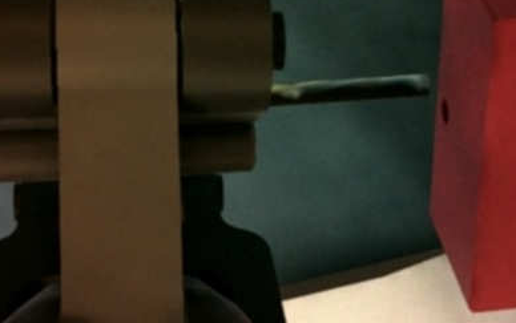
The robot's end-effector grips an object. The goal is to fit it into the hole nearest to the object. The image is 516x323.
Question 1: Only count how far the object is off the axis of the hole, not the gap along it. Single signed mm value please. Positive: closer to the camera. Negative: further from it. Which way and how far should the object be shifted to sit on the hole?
-3
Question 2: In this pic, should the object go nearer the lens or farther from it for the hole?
Farther
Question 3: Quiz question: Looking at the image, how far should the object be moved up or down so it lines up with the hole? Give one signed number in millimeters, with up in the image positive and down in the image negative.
-5 mm
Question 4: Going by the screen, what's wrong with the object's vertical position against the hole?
It's high
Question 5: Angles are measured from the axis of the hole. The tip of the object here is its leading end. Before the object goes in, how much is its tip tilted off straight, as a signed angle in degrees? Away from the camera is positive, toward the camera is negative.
+5°
